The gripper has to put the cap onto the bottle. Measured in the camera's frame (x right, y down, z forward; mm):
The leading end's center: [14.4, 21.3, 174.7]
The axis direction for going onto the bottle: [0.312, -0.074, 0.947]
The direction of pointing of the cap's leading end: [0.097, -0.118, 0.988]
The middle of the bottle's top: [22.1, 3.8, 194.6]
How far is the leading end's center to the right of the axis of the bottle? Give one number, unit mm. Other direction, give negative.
-0.6
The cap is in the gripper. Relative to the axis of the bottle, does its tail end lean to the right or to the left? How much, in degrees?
13° right
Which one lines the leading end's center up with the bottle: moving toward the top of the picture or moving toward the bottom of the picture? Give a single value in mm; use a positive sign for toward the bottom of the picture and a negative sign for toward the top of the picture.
-15.9
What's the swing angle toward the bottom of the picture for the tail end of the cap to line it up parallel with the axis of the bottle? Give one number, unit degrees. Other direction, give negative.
-2
